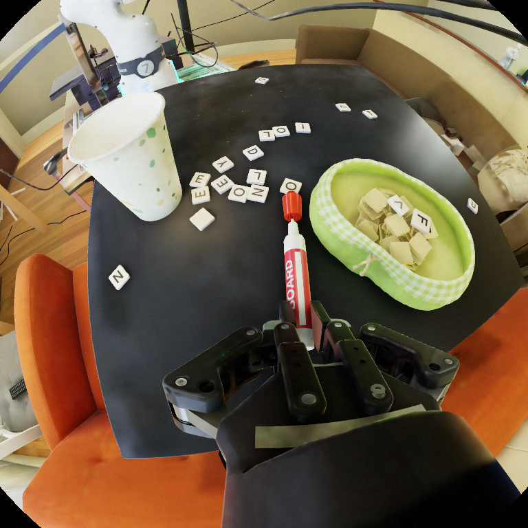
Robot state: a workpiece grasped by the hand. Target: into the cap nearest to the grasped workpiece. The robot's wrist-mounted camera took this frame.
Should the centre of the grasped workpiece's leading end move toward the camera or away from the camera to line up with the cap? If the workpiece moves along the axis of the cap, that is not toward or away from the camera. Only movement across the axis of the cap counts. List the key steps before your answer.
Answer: Leading end at [292, 219], cap at [293, 217]
Gap along the axis ≈ 4.6 mm
Pushed straight in, it lands at [292, 214]
Its miss has a component of 2.5 px toward the camera
Scale that way ≈ 0.57 px/mm
Offset = 2.5 / 0.57 = 4.4 mm
=> Away

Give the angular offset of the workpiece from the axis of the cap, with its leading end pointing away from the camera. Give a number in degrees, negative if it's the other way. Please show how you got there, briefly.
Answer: If it were straight, the workpiece would be seen about 59° from end-on
It's seen about 49° from end-on
Its tail end leans 59 - 49 = 10° toward the camera, so its leading end points away from the camera
=> 10

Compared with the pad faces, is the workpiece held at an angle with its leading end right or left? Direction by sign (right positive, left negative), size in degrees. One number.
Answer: 0
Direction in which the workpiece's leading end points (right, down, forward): [0.00, -0.86, 0.51]
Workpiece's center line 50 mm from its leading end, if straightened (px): [294, 271]
